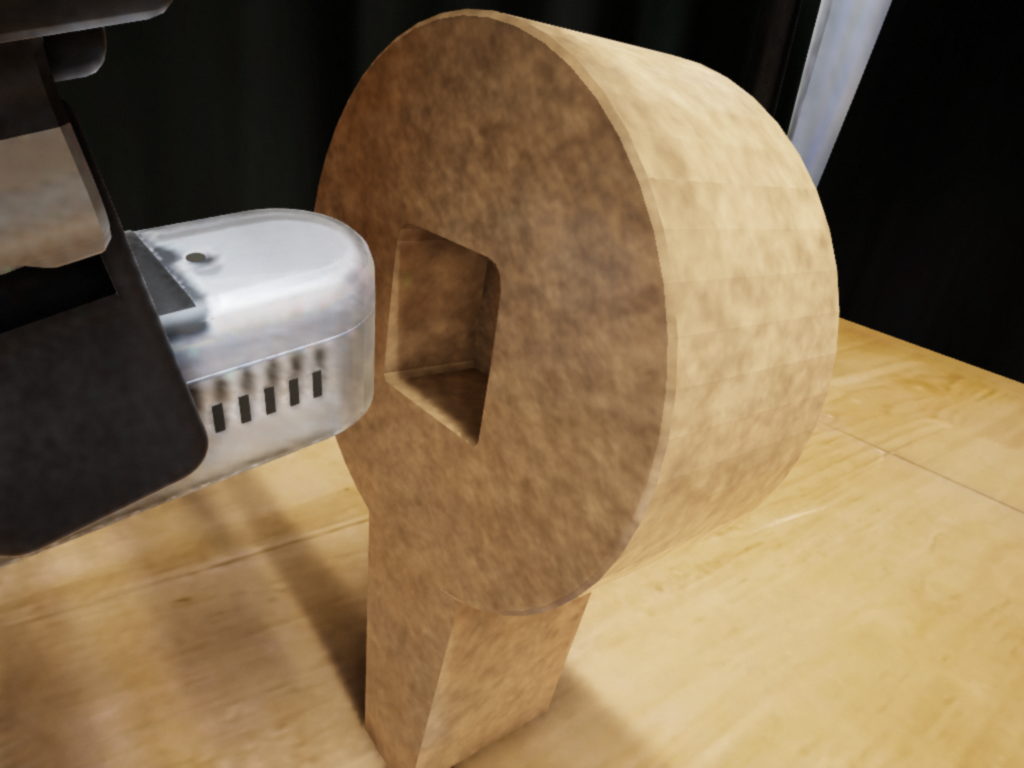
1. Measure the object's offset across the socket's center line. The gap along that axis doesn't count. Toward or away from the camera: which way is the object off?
Toward the camera
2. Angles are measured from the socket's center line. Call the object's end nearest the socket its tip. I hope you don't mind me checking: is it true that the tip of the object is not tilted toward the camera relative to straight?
No
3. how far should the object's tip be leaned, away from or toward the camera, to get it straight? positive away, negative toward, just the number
+2.4°
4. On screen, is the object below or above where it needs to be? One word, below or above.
above
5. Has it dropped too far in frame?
No
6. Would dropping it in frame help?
Yes
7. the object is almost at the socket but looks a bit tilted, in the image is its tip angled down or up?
its tip is angled up.
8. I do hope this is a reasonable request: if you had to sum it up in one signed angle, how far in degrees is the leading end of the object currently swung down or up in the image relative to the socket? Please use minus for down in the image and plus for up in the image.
+10.5°
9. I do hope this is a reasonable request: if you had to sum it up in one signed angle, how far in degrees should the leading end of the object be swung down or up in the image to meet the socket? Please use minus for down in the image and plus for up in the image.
-10.5°
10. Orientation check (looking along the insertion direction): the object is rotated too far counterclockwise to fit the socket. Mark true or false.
False
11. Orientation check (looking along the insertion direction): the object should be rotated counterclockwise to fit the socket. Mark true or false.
True
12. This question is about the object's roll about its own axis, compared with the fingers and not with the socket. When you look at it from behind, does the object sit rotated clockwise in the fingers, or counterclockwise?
clockwise
